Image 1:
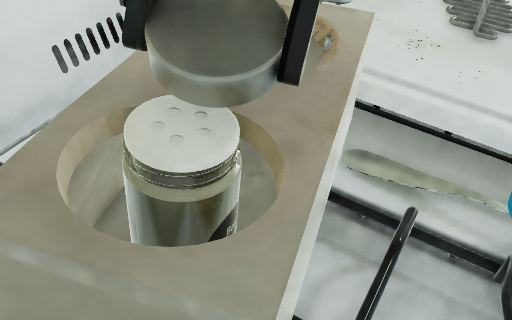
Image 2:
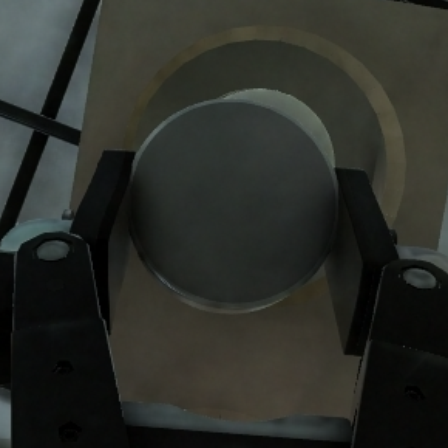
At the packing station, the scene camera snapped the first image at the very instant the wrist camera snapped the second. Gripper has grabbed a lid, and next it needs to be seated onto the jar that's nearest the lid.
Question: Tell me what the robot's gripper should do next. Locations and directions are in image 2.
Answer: Tilt the lid's rear end 17° toward the bottom of the picture, pivoting on its leading end. Move the lid 9.8 mm right and 10.5 mm toward the top of the picture. Then push it straight on.
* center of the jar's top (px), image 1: (182, 124)
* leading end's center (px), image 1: (219, 55)
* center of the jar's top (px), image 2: (260, 164)
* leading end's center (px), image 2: (229, 212)
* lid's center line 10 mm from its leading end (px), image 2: (232, 201)
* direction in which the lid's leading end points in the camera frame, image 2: [-0.05, 0.27, 0.96]
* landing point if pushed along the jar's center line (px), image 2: (222, 205)
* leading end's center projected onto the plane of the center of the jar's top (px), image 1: (216, 111)
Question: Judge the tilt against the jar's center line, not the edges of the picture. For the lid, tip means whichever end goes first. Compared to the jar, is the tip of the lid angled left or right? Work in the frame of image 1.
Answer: Right.
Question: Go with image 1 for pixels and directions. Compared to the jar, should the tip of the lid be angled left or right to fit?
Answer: Left.
